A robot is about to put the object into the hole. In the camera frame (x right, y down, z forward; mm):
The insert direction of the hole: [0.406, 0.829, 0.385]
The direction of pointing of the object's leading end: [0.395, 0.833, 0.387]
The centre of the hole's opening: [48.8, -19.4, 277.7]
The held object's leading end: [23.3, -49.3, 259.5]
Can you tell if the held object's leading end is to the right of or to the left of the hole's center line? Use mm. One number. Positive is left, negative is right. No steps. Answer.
9.1
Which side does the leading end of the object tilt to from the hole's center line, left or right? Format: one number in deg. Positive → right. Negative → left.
-1
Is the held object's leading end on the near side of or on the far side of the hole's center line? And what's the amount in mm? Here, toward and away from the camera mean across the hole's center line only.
3.9 mm to the near side
